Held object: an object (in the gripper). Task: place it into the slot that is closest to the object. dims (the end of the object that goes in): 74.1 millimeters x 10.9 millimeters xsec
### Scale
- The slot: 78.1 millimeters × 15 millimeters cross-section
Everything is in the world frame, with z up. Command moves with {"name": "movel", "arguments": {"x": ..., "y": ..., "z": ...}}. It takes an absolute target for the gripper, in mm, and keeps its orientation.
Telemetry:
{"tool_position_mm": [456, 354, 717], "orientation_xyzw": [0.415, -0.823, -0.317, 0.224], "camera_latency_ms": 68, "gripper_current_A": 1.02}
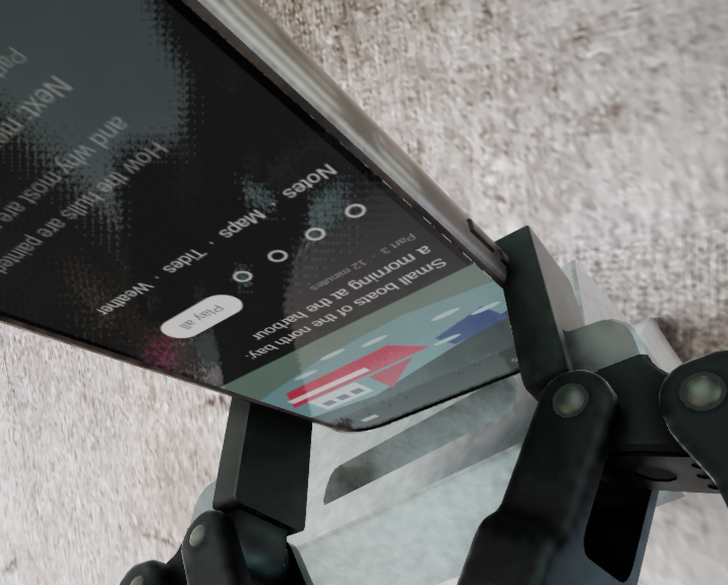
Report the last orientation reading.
[0.415, -0.823, -0.317, 0.224]

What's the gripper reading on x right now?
456 mm
